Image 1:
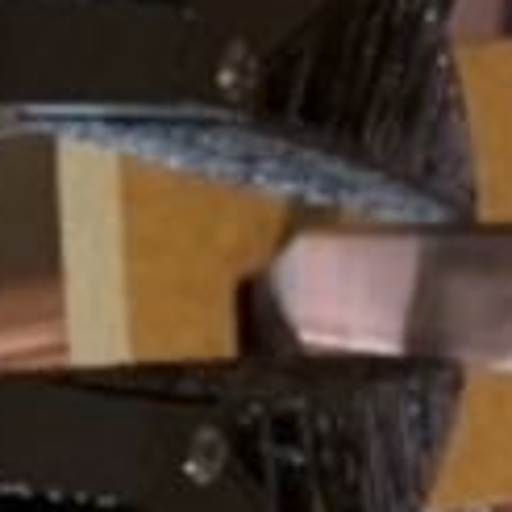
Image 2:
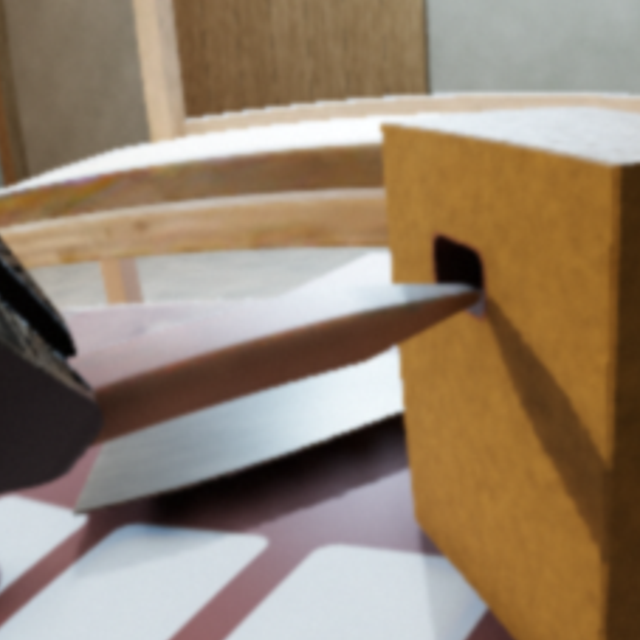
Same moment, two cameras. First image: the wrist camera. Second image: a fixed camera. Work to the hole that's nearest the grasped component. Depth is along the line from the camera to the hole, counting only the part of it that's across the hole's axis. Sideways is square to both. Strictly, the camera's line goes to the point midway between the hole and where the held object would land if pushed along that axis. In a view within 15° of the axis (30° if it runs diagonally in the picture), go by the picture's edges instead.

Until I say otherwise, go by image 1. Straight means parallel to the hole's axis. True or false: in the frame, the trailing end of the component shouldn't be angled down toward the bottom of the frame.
False
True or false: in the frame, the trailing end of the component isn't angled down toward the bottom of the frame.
True
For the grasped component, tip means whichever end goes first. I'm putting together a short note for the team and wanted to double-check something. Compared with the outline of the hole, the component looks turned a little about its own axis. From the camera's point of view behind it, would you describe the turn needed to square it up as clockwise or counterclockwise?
Counterclockwise
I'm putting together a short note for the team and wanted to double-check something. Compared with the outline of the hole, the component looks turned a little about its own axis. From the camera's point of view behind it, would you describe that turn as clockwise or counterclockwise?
Clockwise
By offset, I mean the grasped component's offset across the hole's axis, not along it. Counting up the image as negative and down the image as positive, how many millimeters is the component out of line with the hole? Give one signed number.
-8.4 mm
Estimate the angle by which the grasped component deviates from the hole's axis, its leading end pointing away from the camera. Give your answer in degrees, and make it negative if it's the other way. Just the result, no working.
2
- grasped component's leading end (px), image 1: (273, 279)
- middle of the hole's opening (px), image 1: (269, 335)
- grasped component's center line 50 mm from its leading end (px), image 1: (395, 287)
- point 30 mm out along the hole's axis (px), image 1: (338, 364)
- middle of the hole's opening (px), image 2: (457, 274)
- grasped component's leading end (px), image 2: (477, 292)
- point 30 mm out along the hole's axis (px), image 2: (276, 311)
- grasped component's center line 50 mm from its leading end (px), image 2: (156, 375)
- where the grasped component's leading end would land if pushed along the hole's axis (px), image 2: (481, 292)
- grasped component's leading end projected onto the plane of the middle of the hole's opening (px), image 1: (271, 279)
